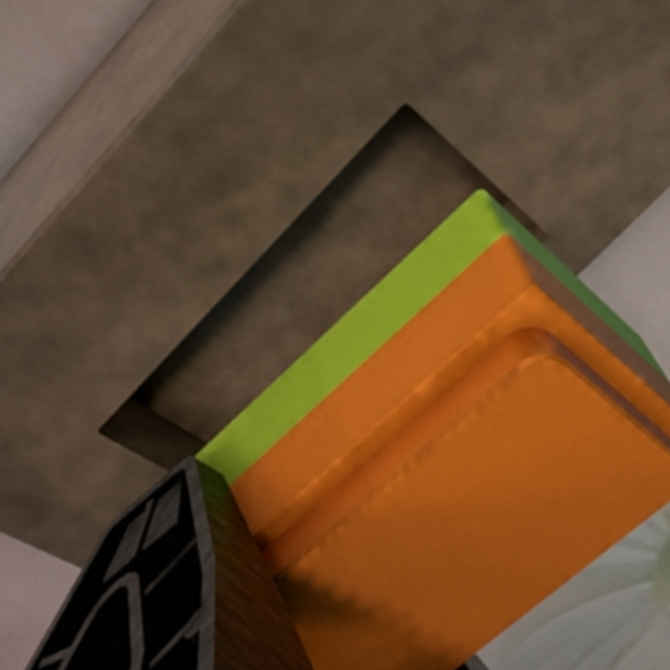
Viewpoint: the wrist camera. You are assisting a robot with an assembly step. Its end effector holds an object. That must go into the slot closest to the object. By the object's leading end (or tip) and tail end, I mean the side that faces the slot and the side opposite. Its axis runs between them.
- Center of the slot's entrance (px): [325, 332]
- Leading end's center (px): [372, 441]
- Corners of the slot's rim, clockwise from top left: [405, 101], [549, 235], [260, 521], [96, 431]
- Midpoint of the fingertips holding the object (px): [275, 559]
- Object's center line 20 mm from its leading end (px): [402, 560]
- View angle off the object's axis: 40 degrees
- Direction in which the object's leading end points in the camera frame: [-0.19, -0.55, 0.81]
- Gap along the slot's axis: 29.1 mm
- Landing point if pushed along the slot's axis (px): [321, 319]
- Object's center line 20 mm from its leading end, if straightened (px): [419, 555]
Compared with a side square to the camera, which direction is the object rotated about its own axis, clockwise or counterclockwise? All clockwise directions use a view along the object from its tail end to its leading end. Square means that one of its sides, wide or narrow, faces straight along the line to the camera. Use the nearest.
Counterclockwise
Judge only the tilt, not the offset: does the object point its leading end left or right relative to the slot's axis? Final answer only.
Right
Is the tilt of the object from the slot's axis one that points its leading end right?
Yes
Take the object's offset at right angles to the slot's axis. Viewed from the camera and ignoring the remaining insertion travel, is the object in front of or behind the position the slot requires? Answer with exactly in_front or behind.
in_front
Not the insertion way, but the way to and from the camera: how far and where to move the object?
2.4 mm farther from the camera
